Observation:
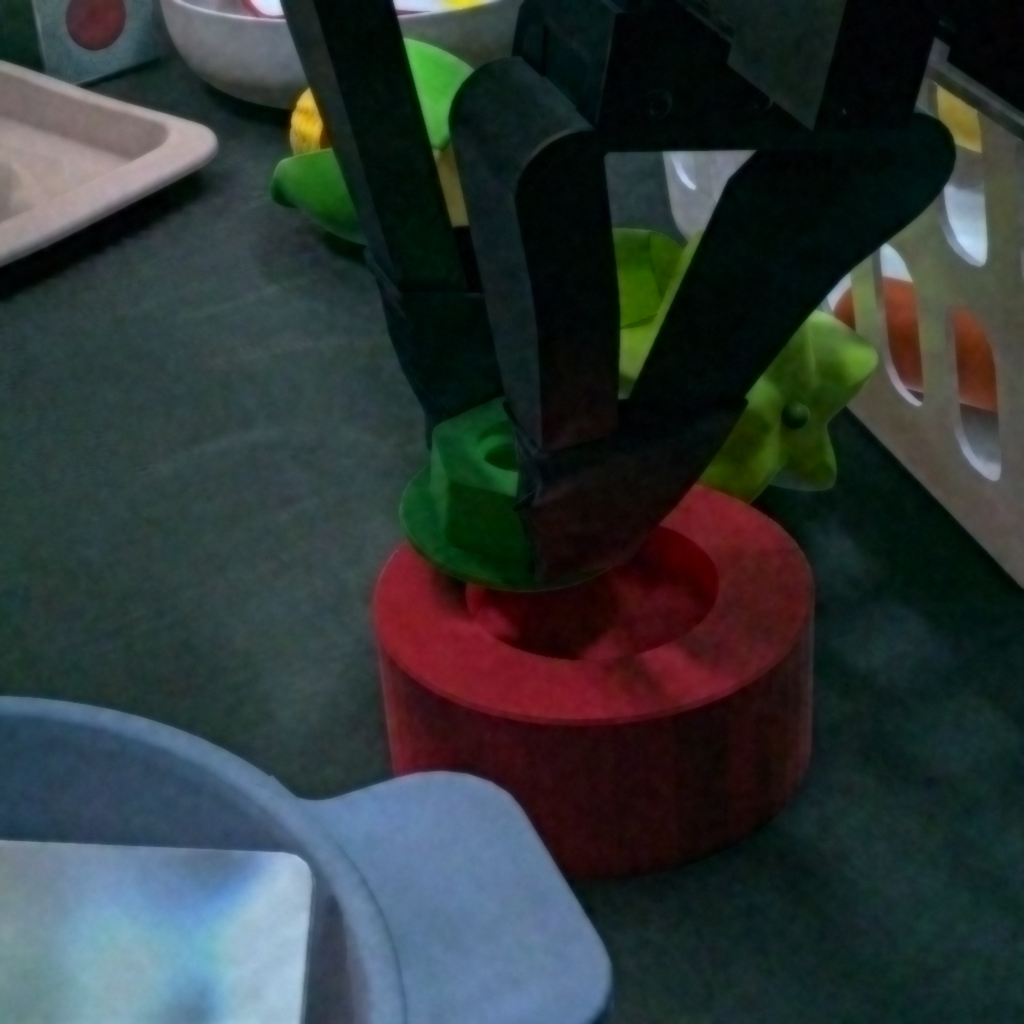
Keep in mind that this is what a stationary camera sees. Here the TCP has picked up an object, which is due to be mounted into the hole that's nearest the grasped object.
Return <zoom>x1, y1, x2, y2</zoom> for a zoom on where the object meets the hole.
<zoom>230, 200, 810, 780</zoom>
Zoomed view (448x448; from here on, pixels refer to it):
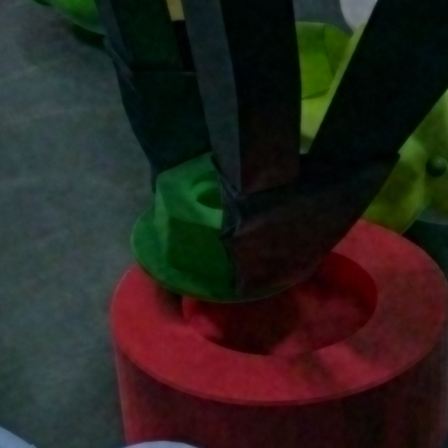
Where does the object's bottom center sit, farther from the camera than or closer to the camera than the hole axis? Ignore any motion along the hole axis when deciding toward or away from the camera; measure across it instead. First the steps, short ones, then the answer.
Bottom at (222, 247), hole at (279, 296)
Gap along the axis ≈ 4.6 mm
Pushed straight in, it lands at (224, 268)
Its miss has a component of 32.1 px farther from the camera
Scale that way ≈ 2.98 px/mm
Offset = 32.1 / 2.98 = 10.8 mm
Final answer: farther
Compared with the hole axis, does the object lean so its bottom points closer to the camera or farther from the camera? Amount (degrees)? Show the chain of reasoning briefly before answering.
If it were straight, the object would be seen about 58° from end-on
It's seen about 53° from end-on
Its tail end leans 58 - 53 = 5° closer to the camera, so its bottom points farther from the camera
Final answer: 5° farther
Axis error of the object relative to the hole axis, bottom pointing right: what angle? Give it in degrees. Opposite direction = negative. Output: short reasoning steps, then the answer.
Bottom at (222, 247)
10 mm back along its center line: (225, 204)
If it were straight, that would be at (219, 201)
The difference has a component of 6.0 px right
At about 5.44 px/mm, that's 6.0 / 5.44 = 1.1 mm
Its tail end leans asin(1.1 / 10) = 6° that way, so its bottom points left
Final answer: -6
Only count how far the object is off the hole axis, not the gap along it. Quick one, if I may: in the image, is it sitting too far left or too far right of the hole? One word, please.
left
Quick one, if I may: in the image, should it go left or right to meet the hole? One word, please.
right
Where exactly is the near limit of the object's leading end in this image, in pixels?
(224, 305)
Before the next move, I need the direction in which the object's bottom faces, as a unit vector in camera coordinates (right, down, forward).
[-0.05, 0.80, 0.59]
